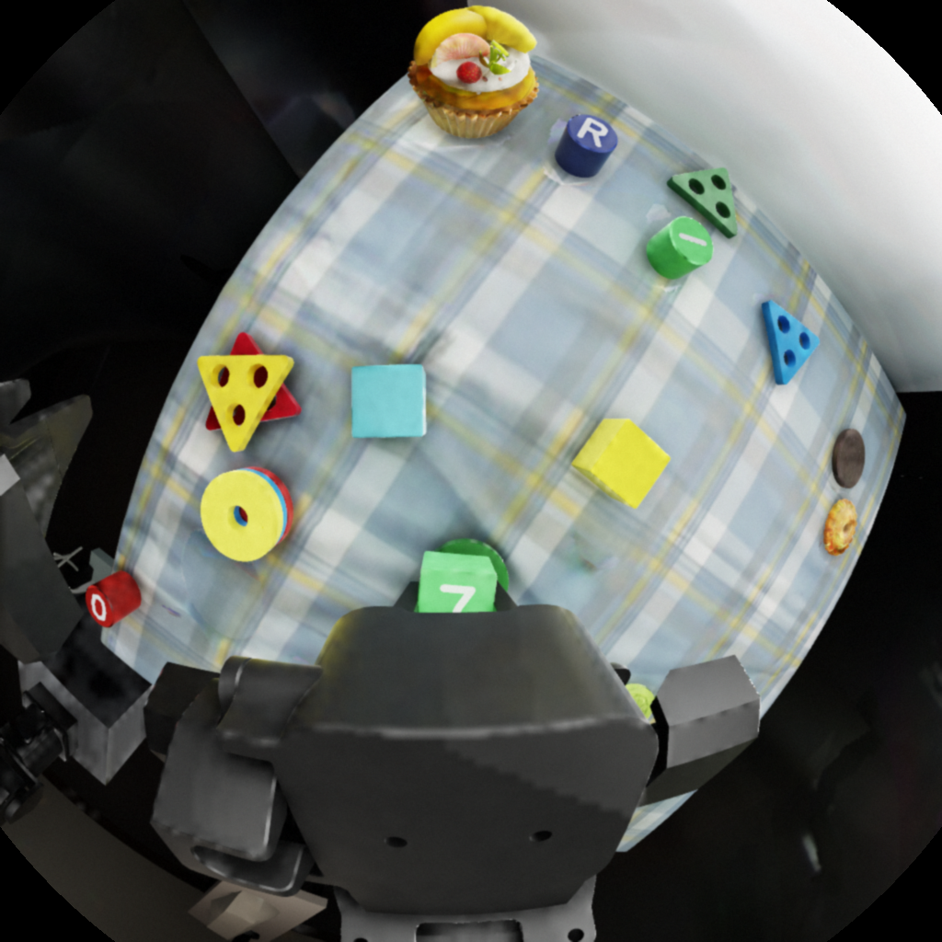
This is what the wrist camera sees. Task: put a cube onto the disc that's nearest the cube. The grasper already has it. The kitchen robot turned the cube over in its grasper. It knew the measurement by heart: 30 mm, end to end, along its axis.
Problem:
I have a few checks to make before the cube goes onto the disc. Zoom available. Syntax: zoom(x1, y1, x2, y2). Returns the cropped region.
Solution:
zoom(360, 490, 550, 680)
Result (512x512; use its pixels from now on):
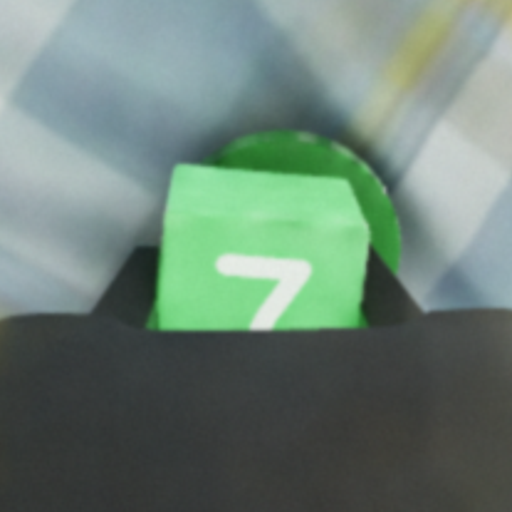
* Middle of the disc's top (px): [284, 254]
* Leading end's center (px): [253, 253]
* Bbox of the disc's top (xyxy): [166, 141, 400, 357]
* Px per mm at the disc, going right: 5.4
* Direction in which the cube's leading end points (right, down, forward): [-0.06, -0.04, 1.00]
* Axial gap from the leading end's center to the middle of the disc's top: 1.24 cm
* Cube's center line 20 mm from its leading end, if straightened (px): [257, 302]
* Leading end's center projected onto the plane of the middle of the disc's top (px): [252, 227]

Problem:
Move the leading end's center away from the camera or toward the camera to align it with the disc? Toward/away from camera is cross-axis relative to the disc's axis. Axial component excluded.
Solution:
Away

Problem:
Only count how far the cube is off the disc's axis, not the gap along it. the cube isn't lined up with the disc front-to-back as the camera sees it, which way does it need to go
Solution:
back, away from the camera

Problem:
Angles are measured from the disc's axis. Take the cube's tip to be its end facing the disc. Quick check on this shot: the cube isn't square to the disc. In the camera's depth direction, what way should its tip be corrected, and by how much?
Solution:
Toward the camera, 4°

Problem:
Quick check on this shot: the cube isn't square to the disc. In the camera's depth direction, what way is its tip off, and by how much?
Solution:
Away from the camera, 4°

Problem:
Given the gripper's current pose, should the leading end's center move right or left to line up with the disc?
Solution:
Right

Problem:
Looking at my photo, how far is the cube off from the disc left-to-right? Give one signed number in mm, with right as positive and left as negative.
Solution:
-5.4 mm
